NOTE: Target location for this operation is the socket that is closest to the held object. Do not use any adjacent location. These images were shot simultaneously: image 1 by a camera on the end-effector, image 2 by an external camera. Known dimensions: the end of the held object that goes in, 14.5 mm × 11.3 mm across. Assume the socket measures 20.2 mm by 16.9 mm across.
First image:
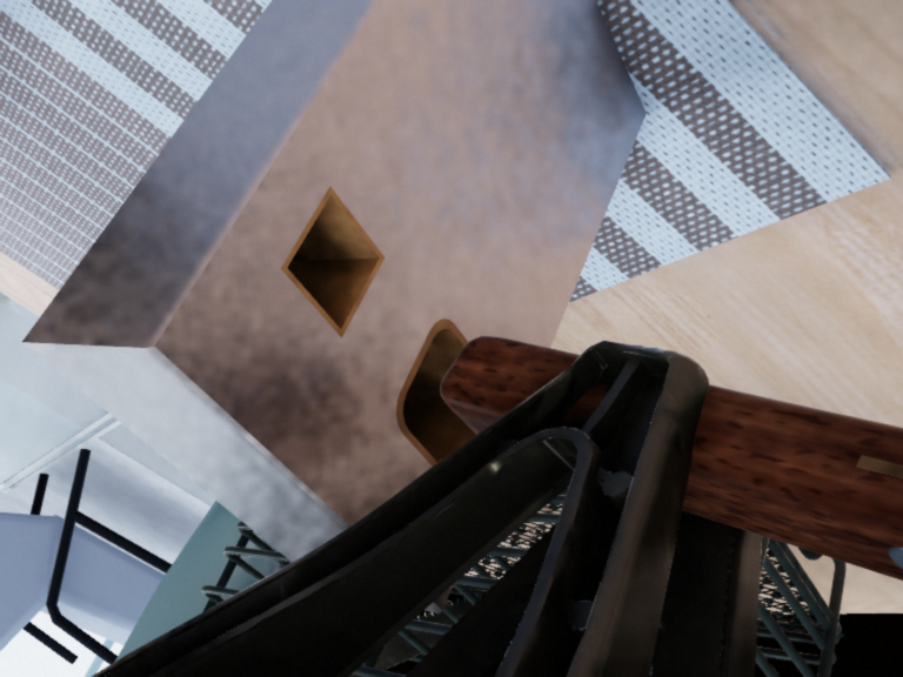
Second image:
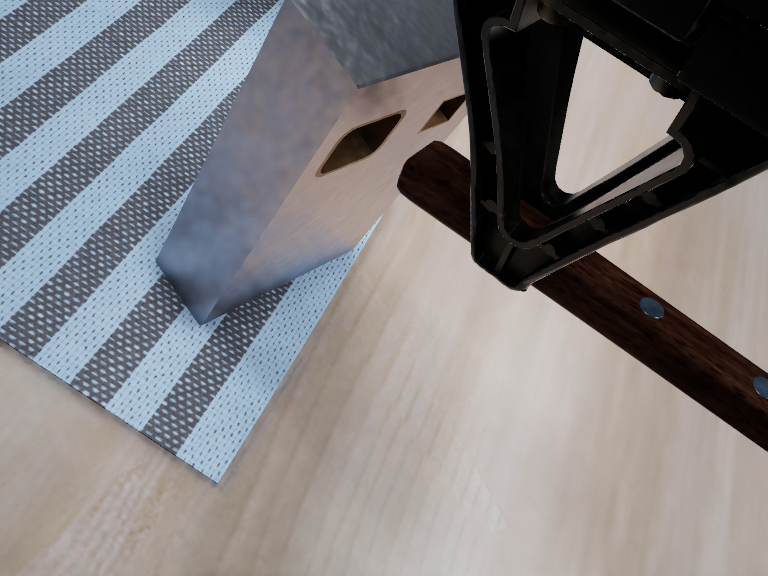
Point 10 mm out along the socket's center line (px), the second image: (386, 177)

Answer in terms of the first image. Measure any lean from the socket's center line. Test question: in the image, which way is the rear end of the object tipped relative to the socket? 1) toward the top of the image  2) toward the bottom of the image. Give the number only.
2
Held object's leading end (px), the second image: (414, 162)

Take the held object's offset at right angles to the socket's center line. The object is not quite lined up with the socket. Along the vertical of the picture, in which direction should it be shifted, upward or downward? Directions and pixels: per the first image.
Downward

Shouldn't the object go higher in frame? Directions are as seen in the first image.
No
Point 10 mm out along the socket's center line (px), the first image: (510, 410)

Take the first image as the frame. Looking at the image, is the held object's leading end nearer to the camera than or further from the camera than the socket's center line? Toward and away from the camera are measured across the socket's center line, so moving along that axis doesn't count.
Nearer

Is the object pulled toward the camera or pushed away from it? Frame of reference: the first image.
pulled
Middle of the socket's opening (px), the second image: (361, 143)
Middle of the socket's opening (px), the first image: (453, 406)
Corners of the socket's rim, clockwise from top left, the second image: (346, 132), (406, 110), (374, 153), (315, 177)

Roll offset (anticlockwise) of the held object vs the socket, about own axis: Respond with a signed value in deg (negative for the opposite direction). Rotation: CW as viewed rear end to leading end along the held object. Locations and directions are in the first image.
+1

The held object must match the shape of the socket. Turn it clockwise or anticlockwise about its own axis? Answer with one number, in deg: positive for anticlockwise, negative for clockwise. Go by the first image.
-1
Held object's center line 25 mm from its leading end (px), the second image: (500, 222)
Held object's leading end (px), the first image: (479, 390)
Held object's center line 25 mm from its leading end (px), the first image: (617, 428)
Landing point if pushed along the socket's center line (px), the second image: (388, 129)
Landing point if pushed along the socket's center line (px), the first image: (420, 386)

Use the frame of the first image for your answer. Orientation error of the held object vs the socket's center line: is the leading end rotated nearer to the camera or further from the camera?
Further
